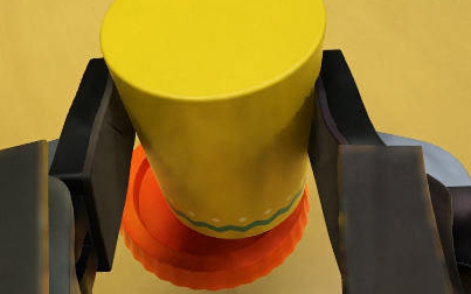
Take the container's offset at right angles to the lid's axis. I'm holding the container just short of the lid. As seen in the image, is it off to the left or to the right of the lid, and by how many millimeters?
To the right, 6.0 mm

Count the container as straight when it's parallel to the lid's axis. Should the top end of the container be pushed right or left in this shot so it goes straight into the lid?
Right.

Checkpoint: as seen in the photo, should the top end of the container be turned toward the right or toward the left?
right

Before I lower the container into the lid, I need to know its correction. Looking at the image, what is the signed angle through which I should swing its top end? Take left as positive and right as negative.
-2°

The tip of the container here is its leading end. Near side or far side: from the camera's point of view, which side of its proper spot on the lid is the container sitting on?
Near side
